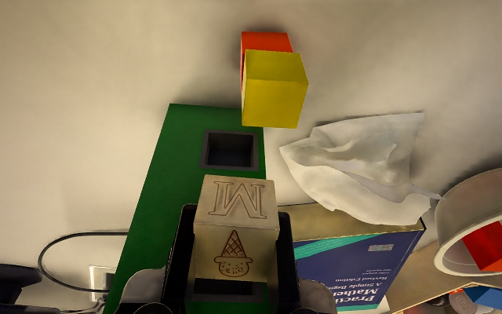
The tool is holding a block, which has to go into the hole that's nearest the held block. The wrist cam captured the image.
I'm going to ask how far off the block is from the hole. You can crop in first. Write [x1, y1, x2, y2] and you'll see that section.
[160, 124, 350, 314]
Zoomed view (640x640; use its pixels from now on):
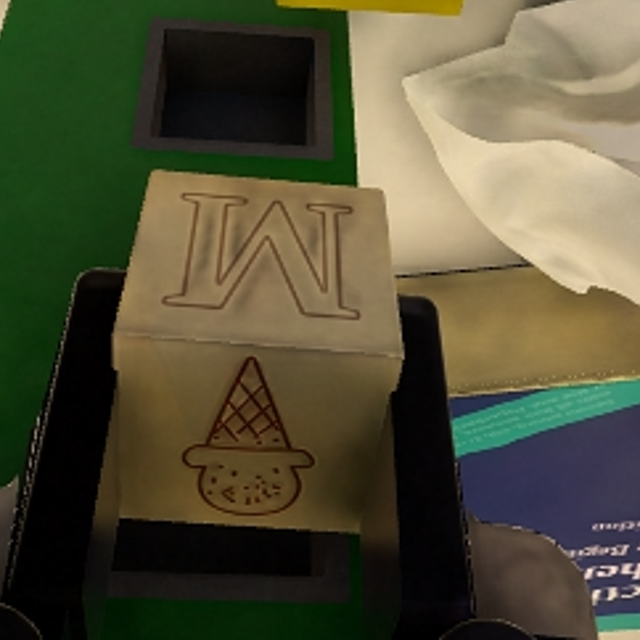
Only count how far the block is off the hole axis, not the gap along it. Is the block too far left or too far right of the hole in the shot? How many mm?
Right, 4 mm
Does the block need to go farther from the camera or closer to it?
Farther from the camera, by 1 mm.
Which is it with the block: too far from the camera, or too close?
Too close to the camera, 1 mm.
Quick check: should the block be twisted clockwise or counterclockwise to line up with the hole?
counterclockwise
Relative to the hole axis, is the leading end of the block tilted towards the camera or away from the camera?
Towards
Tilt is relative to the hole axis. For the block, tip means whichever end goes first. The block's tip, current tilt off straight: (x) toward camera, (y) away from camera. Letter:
x
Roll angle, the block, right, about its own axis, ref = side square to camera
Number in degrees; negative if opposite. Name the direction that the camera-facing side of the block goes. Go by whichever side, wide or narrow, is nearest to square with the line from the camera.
2
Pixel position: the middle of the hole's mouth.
(214, 460)
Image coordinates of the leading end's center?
(245, 427)
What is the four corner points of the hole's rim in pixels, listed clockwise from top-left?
(117, 359), (321, 367), (325, 576), (87, 570)
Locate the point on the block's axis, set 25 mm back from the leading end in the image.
(261, 281)
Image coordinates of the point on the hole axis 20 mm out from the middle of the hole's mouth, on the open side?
(219, 391)
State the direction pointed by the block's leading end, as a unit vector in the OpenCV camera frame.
[-0.11, 0.85, 0.52]
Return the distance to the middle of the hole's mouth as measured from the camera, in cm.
14.5 cm
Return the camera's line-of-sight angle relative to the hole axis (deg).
24 deg
